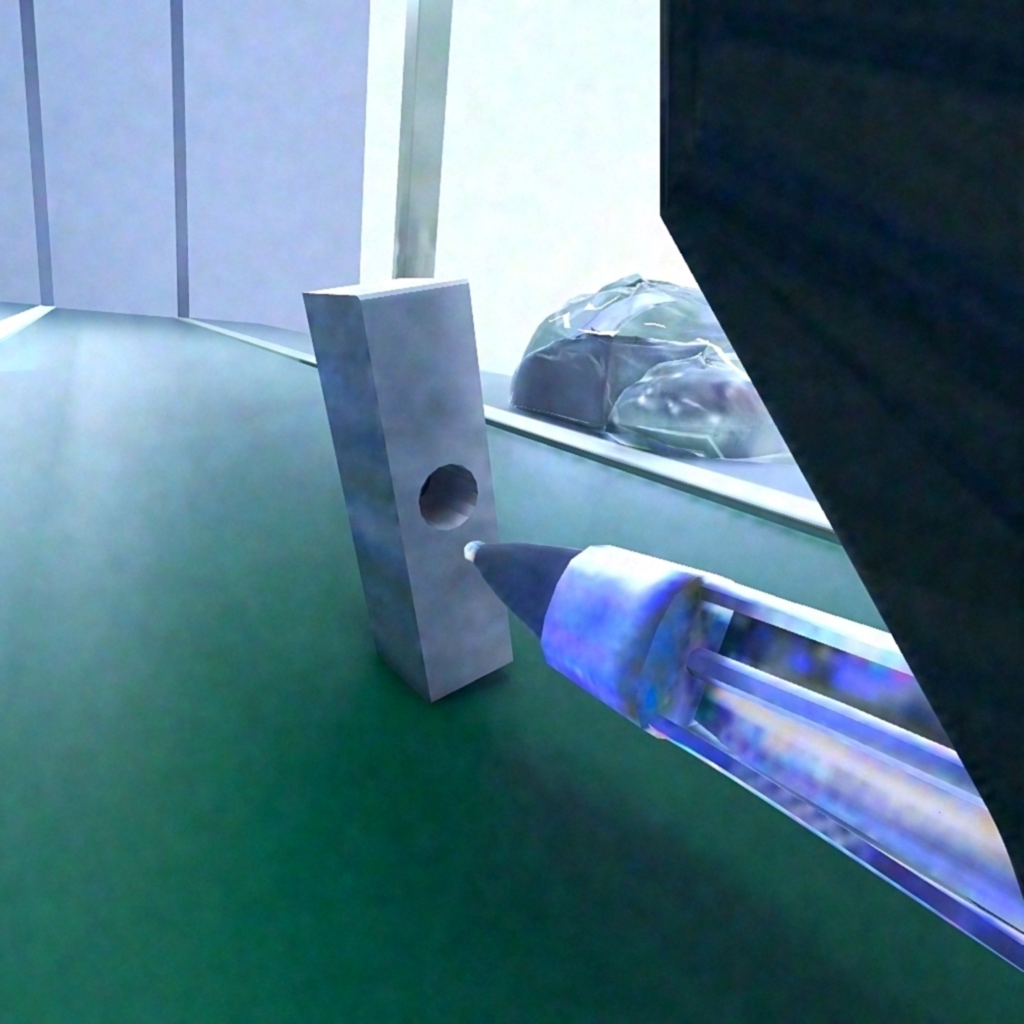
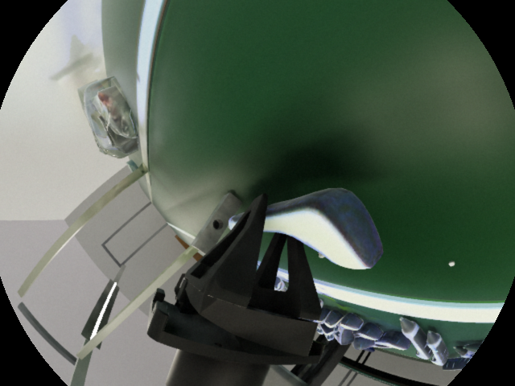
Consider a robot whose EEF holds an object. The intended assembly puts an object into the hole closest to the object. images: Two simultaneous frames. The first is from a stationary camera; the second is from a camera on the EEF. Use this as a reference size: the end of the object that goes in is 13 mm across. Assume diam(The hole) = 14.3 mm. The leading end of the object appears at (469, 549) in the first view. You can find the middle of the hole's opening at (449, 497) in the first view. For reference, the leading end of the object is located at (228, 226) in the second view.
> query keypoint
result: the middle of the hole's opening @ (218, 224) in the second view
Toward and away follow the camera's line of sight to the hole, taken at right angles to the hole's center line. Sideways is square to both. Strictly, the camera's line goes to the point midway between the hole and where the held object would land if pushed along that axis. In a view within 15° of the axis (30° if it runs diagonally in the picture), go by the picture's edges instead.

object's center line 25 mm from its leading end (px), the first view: (559, 593)
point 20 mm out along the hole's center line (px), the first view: (503, 523)
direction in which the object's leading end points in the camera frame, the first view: [-0.61, -0.23, 0.76]
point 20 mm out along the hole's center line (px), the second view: (222, 223)
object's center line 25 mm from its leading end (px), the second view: (235, 225)
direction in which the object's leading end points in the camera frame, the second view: [-0.43, 0.20, 0.88]
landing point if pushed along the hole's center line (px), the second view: (224, 226)
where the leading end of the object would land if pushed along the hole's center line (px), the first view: (416, 520)
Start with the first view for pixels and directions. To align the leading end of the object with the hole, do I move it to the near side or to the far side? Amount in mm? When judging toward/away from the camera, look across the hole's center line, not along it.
4.7 mm to the far side
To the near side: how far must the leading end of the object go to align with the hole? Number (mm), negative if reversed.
-4.7
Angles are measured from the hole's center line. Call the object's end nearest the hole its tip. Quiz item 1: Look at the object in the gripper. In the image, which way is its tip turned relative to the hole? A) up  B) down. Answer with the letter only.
B
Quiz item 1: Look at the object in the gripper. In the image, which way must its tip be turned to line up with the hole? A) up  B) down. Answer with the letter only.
A
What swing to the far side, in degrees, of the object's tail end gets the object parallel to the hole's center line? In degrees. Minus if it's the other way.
-0.9
